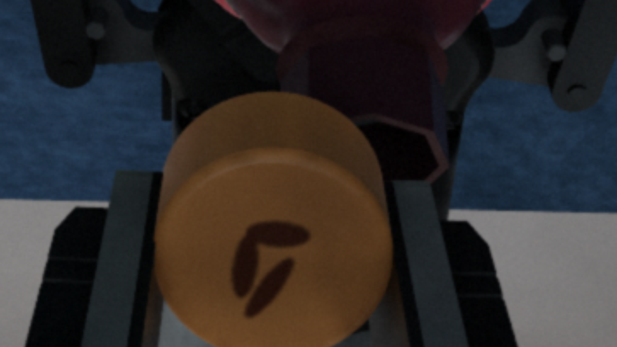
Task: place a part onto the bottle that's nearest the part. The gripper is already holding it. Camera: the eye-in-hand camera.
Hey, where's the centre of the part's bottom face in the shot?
(271, 192)
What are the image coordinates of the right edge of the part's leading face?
(383, 191)
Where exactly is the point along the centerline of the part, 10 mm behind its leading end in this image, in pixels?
(272, 229)
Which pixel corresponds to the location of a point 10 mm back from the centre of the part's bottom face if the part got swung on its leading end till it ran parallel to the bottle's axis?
(269, 258)
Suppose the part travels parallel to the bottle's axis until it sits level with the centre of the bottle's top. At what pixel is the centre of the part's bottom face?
(273, 127)
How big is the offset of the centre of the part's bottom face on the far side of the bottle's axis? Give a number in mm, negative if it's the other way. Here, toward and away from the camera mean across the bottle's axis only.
-9
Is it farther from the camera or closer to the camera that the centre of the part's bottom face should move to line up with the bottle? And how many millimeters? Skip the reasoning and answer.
9 mm farther
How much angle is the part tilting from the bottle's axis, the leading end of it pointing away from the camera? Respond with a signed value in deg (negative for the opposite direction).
30
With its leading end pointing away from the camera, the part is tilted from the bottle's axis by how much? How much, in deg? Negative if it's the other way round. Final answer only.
30
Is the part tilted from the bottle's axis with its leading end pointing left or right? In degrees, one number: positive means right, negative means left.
-2
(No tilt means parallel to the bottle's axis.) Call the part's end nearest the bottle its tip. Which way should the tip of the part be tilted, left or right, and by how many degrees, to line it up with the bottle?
Right, 2 degrees
